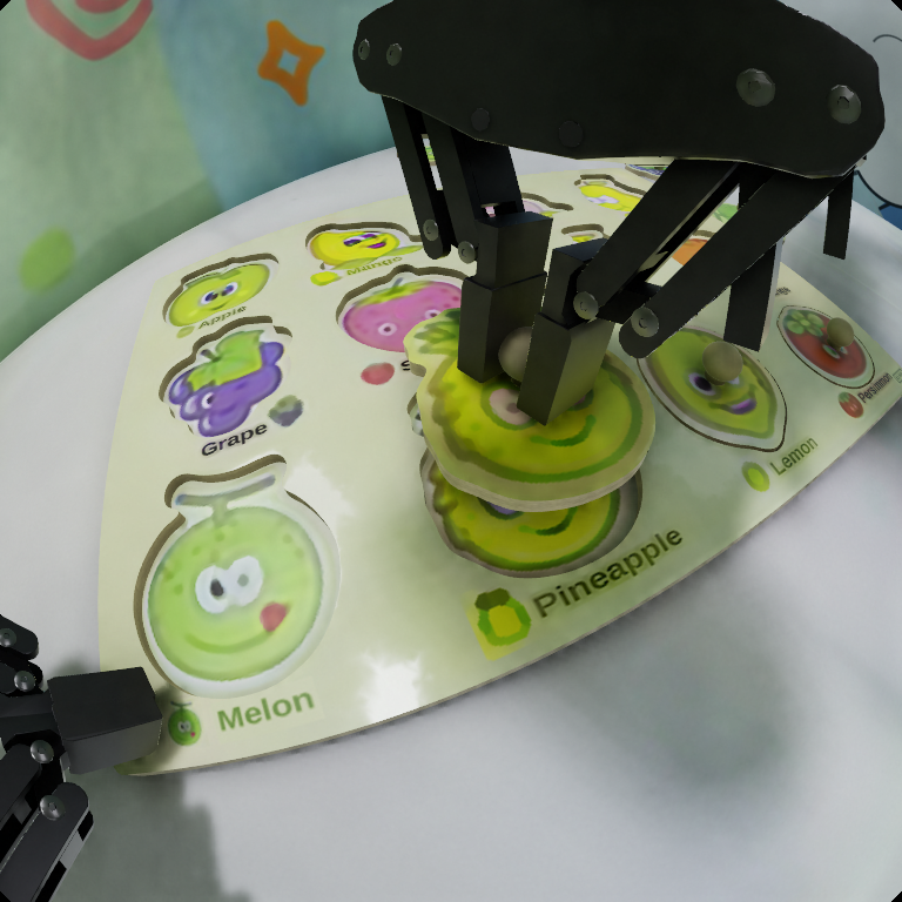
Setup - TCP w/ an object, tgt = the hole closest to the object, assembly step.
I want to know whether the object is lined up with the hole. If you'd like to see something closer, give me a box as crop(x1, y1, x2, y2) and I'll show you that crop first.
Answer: crop(350, 200, 790, 640)
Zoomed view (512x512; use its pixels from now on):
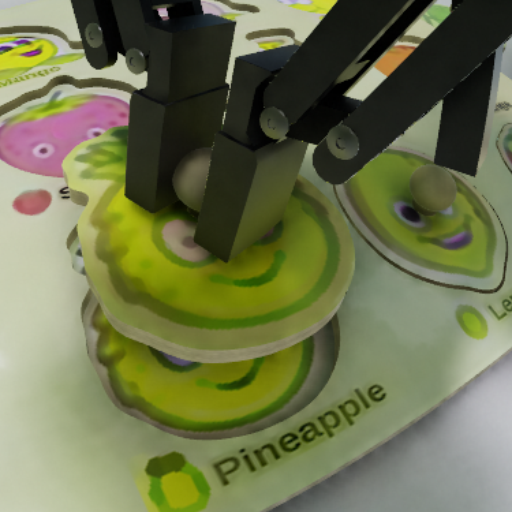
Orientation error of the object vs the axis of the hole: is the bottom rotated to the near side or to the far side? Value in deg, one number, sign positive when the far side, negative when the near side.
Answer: -1
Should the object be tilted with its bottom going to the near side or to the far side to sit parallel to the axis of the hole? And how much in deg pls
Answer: far side, 1°
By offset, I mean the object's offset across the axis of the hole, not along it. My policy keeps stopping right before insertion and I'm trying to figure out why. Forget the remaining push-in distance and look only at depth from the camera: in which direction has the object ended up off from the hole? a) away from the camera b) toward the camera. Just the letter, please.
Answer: a
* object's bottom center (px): [198, 219]
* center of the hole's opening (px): [196, 289]
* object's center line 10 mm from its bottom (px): [201, 179]
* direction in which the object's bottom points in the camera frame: [0.06, 0.61, 0.79]
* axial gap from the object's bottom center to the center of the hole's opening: 12.9 mm
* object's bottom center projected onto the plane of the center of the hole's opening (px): [194, 262]
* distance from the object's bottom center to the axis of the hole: 7.3 mm
